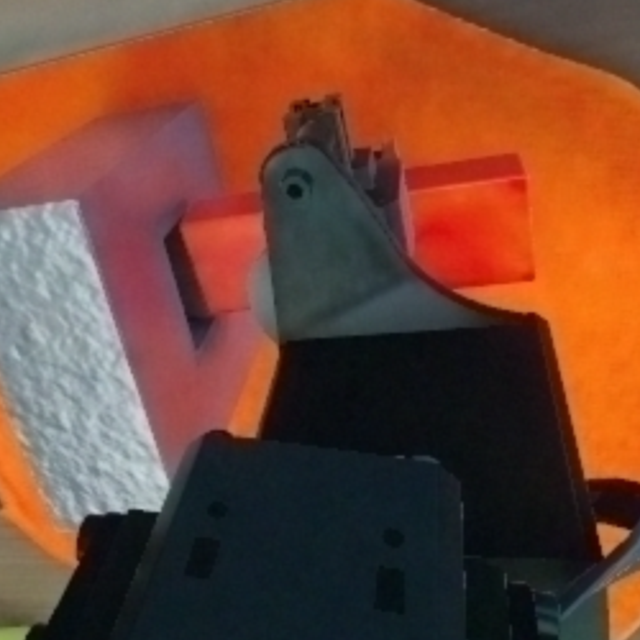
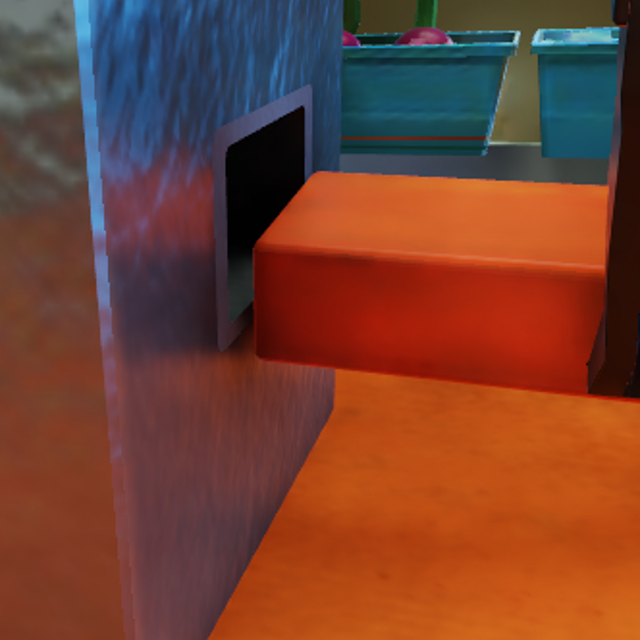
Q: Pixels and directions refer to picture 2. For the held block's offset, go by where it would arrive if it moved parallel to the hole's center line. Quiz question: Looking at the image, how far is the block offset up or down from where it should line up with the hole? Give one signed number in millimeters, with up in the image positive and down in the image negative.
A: -6 mm
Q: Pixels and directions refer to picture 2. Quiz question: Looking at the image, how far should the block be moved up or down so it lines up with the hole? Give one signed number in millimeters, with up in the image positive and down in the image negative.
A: +6 mm
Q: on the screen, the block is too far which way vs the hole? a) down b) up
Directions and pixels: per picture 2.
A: a
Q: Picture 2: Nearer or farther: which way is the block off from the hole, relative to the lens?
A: Farther
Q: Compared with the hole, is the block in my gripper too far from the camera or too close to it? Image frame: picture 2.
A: It's too far from the camera.
